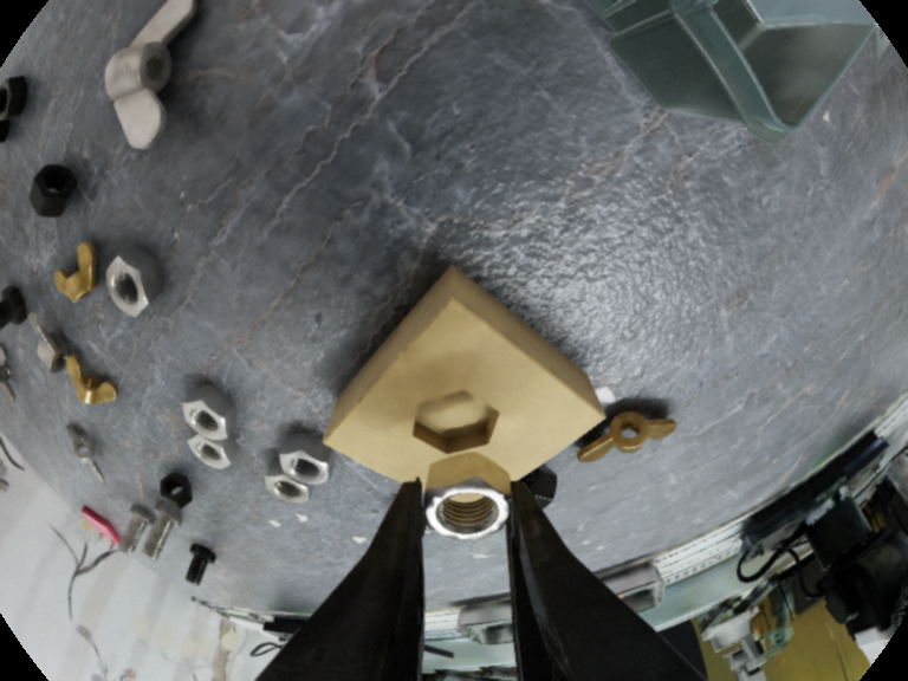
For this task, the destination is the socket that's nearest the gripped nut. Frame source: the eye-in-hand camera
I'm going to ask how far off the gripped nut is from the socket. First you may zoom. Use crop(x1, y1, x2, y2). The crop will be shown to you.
crop(330, 360, 560, 590)
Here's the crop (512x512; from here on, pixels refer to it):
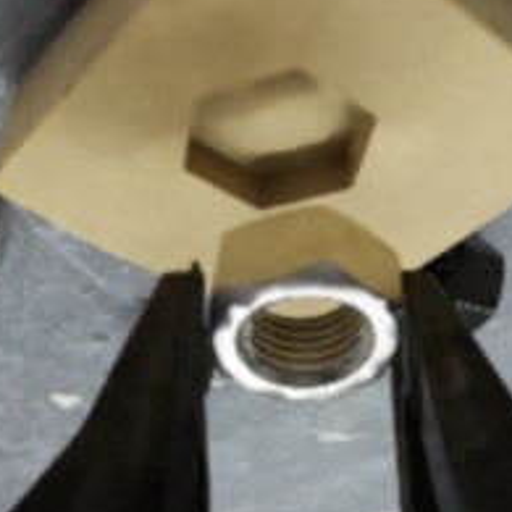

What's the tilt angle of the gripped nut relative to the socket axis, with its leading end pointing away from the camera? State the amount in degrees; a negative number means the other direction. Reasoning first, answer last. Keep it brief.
Leading end at (301, 275)
10 mm back along its center line: (304, 327)
If it were straight, that would be at (304, 337)
The difference has a component of 8.6 px nearer to the camera
At about 3.98 px/mm, that's 8.6 / 3.98 = 2.2 mm
Its tail end leans asin(2.2 / 10) = 13° that way, so its leading end points further from the camera
Answer: 13

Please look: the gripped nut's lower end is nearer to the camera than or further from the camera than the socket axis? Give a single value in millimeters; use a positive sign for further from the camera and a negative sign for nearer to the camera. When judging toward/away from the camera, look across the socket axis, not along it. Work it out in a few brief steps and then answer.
Leading end at (301, 275), socket at (277, 145)
Gap along the axis ≈ 19.6 mm
Pushed straight in, it lands at (298, 171)
Its miss has a component of 26.1 px further from the camera
Scale that way ≈ 4.57 px/mm
Offset = 26.1 / 4.57 = 5.7 mm
Answer: 5.7

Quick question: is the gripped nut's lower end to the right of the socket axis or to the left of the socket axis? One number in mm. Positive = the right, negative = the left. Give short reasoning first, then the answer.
Leading end at (301, 275), socket at (277, 145)
Gap along the axis ≈ 19.6 mm
Pushed straight in, it lands at (298, 171)
Its miss has a component of 19.7 px to the right
Scale that way ≈ 6.7 px/mm
Offset = 19.7 / 6.7 = 2.9 mm
Answer: 2.9

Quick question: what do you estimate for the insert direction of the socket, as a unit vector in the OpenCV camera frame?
[-0.01, -0.53, 0.85]

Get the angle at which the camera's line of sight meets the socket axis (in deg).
46

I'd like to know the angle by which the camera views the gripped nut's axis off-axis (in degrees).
42

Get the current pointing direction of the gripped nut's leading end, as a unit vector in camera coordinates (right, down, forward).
[-0.01, -0.34, 0.94]

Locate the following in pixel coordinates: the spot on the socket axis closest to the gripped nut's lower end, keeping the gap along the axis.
(279, 251)
